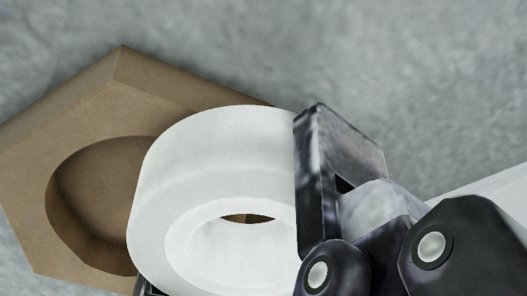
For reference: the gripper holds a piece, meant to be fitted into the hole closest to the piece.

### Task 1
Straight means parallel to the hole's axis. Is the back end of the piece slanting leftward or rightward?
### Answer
It slants leftward.
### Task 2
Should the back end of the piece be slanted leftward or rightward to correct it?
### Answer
It should be slanted rightward.
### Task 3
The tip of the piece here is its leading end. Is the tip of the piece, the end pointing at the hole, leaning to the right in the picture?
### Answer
Yes
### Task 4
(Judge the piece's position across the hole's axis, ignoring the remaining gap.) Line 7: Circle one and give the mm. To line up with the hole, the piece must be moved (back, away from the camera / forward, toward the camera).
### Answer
Back, away from the camera, 18 mm
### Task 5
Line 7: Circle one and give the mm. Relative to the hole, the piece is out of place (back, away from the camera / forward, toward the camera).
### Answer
Forward, toward the camera, 18 mm
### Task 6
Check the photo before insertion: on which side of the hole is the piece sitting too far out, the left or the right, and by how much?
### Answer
The right, 26 mm
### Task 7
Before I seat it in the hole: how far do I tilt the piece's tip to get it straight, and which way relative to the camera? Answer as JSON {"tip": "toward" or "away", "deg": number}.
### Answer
{"tip": "away", "deg": 3}
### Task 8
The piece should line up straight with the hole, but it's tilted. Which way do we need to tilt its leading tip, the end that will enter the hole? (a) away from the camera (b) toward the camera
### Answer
a
